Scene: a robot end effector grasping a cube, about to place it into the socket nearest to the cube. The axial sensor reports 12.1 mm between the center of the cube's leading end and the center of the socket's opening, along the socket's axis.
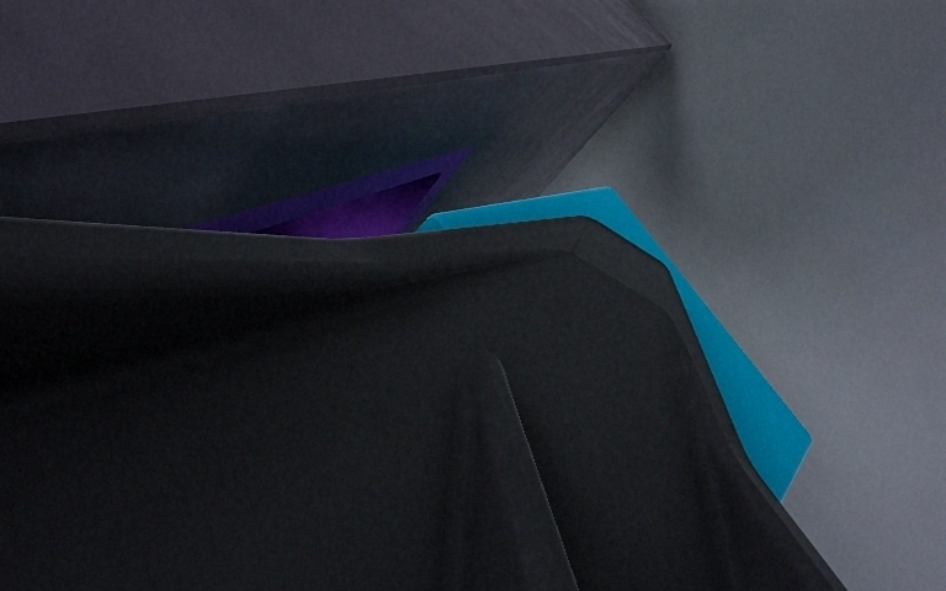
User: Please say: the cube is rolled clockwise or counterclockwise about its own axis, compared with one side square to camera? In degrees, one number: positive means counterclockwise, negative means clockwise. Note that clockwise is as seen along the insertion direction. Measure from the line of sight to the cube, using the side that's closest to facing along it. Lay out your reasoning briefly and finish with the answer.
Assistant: Across its leading end, its midline runs from [341, 386] to [538, 193]
Square to the camera, that would run from [292, 397] to [562, 206]
So it's rolled about 36° counterclockwise
Answer: 36
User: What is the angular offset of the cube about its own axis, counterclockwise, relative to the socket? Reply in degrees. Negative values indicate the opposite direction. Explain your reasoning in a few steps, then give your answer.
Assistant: Across its leading end, its midline runs from [341, 386] to [538, 193]
Matched to the socket, that would run from [347, 384] to [534, 193]
So it's rolled about 3° clockwise
Answer: -3
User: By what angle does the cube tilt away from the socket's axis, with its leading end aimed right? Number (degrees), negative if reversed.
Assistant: 7
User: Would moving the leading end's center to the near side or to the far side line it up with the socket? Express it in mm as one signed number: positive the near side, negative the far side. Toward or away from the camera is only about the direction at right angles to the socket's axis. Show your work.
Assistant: Leading end at [429, 300], socket at [260, 320]
Gap along the axis ≈ 12.1 mm
Pushed straight in, it lands at [364, 228]
Its miss has a component of 4.0 px to the near side
Scale that way ≈ 2.35 px/mm
Offset = 4.0 / 2.35 = 1.7 mm
Answer: -1.7
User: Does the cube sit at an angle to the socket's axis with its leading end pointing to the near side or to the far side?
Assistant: far side
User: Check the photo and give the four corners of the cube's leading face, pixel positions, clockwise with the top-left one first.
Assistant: [430, 209], [611, 182], [428, 351], [222, 435]
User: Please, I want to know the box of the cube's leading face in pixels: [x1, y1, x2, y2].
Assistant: [222, 182, 611, 435]
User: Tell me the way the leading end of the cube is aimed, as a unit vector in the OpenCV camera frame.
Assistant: [-0.58, -0.79, 0.20]
